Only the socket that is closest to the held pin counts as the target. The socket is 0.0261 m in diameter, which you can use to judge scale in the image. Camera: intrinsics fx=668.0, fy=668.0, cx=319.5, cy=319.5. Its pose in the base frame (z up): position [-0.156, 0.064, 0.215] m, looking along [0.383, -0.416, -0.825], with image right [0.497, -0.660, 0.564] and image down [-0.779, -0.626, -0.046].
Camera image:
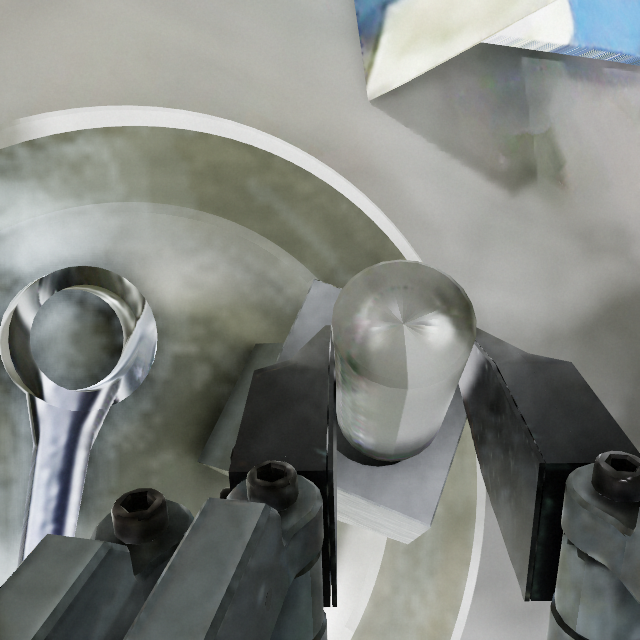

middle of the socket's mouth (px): [376, 409]
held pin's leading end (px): [388, 410]
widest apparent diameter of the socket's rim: 115 px
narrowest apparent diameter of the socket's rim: 109 px
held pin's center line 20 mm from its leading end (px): [394, 378]
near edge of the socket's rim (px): [360, 464]
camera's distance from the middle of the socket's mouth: 15.6 cm
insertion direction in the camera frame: [0.01, 0.39, 0.92]
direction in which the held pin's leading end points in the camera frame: [0.04, 0.44, 0.89]
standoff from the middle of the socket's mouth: 3 mm
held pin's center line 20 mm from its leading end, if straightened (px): [397, 384]
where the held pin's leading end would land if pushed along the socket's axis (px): [387, 413]
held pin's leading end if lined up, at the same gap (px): [376, 406]
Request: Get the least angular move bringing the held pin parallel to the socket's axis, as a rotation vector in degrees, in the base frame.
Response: [3, -2, 2]
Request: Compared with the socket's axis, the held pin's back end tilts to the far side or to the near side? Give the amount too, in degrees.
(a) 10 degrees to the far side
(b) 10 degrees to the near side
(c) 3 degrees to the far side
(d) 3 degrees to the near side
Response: c
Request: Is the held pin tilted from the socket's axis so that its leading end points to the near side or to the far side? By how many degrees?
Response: 3 degrees to the near side
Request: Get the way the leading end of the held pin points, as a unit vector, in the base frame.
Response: [0.02, -0.68, -0.74]
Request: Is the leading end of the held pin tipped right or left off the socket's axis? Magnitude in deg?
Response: 3 degrees right
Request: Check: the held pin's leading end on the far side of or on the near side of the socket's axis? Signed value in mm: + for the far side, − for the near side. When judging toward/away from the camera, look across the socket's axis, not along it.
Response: 0
